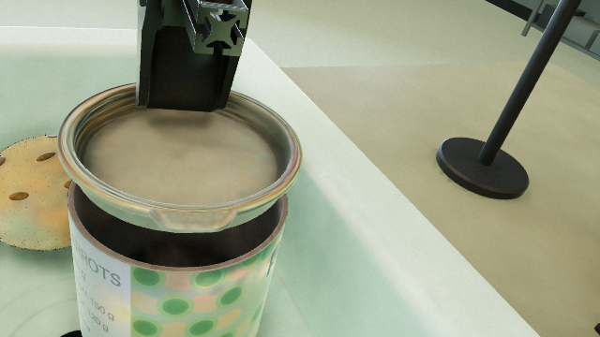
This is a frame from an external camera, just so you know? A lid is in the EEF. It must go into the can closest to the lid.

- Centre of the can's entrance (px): [184, 190]
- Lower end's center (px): [186, 161]
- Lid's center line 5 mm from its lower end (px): [187, 147]
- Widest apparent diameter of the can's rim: 208 px
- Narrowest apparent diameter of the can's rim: 131 px
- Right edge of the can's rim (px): [282, 197]
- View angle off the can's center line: 50 degrees
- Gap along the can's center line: 10 mm
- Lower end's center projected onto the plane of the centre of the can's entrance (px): [183, 187]
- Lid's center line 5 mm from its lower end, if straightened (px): [187, 147]
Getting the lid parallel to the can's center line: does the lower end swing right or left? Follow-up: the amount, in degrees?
0 degrees
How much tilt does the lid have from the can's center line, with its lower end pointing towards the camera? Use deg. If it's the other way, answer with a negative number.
0
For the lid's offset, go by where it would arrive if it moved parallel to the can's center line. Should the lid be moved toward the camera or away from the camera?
toward the camera
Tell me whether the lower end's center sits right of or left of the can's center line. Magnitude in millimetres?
0 mm
